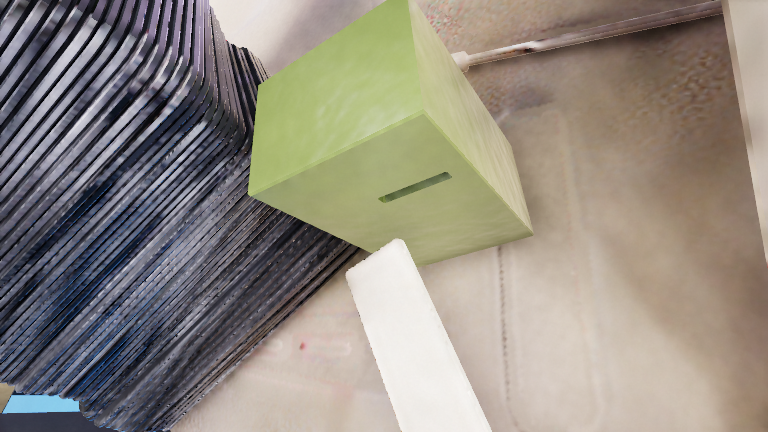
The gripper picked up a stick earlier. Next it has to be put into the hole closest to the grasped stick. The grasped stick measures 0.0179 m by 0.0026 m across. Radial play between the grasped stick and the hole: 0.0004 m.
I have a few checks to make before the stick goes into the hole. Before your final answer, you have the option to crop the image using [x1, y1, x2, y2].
[160, 2, 590, 432]
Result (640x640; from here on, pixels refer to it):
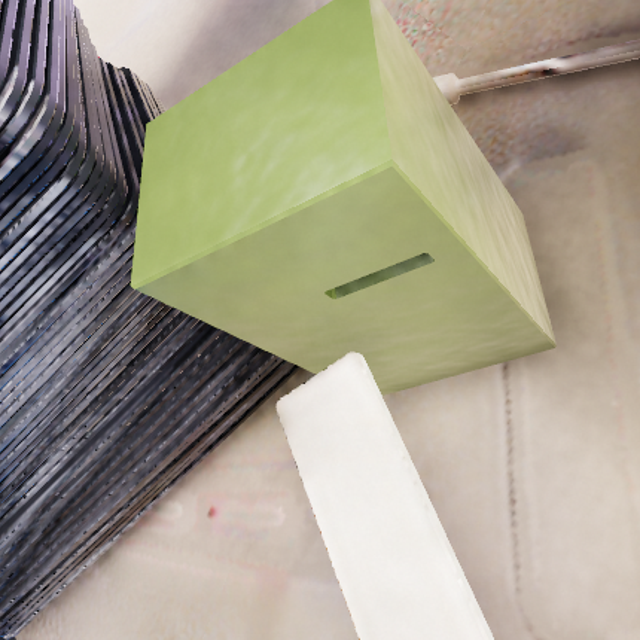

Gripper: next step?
Swing the stick's tail end 18° to the left and 2° away from the viewer, pivoting on its leading end. Shift the stick 11.3 mm to the right and 12.7 mm toward the viewer. Then guide it straight in.
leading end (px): (316, 377)
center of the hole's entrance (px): (377, 277)
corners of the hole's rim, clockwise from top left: (322, 292), (426, 251), (436, 261), (334, 299)
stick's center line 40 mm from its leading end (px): (418, 626)
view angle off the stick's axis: 66°
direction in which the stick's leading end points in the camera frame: [-0.36, -0.80, 0.47]
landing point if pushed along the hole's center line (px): (312, 319)
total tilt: 18°
